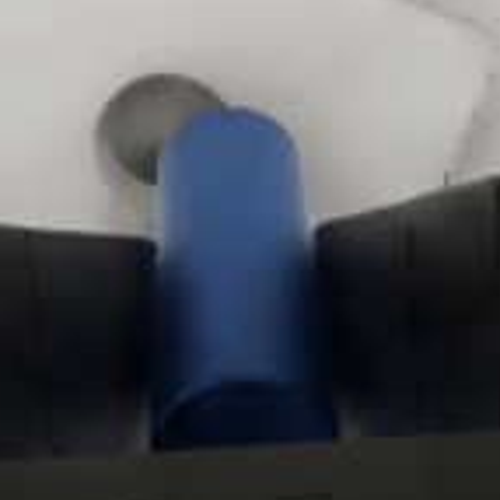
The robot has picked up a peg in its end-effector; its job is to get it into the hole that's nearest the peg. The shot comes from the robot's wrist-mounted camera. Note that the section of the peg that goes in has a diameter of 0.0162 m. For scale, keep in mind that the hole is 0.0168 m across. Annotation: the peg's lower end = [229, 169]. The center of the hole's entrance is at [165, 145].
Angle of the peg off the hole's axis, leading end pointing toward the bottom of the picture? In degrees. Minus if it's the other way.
-15
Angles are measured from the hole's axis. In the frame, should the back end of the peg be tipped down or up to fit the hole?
up
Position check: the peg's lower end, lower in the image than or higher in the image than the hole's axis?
Lower
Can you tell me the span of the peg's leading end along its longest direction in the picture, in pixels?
143
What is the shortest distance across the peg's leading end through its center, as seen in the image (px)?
125
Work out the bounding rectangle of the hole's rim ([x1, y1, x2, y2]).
[93, 73, 238, 216]
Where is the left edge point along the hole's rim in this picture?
[92, 145]
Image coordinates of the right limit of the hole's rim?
[239, 146]
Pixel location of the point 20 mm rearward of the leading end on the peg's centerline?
[232, 262]
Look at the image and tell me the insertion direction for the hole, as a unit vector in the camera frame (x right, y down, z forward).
[0.05, -0.24, 0.97]
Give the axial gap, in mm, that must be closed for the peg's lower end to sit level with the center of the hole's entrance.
Hard to tell when looking along the axis: about 0 to 15 mm. A look from the side would help.
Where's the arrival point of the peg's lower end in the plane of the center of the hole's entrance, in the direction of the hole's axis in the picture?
[230, 159]
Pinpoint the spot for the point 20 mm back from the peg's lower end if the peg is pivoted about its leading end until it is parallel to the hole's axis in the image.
[227, 214]
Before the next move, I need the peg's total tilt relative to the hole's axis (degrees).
15
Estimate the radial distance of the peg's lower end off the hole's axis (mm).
7.6
